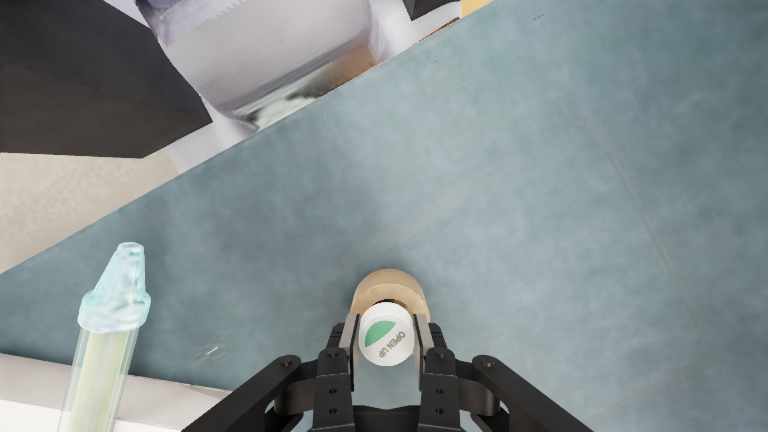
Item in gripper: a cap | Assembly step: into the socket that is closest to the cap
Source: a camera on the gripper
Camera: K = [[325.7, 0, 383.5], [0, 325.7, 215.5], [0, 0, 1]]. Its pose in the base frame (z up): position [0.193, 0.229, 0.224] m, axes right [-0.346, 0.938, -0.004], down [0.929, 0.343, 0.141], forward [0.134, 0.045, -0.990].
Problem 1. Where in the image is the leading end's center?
(386, 327)

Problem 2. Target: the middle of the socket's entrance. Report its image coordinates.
(389, 323)

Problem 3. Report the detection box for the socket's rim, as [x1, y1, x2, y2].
[364, 299, 415, 347]

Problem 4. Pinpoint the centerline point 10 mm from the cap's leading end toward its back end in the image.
(386, 336)

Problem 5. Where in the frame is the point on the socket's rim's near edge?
(389, 298)

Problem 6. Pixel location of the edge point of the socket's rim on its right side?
(415, 322)

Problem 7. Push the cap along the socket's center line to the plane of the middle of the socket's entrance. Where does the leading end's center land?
(386, 314)

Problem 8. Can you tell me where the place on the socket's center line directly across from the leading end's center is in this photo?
(389, 337)

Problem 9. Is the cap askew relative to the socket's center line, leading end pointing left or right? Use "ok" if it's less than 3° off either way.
ok

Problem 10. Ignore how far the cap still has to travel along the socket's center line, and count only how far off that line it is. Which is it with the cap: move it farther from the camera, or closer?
Move it farther from the camera, 6.1 mm.

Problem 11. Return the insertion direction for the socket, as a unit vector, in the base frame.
[0.00, 0.00, -1.00]

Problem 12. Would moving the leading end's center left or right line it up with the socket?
Right

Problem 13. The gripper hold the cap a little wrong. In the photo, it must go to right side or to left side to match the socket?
Right side

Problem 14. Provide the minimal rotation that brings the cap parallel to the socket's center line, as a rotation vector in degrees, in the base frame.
[1, 0, 0]

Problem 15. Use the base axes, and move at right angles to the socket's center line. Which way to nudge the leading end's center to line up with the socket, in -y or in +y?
+y
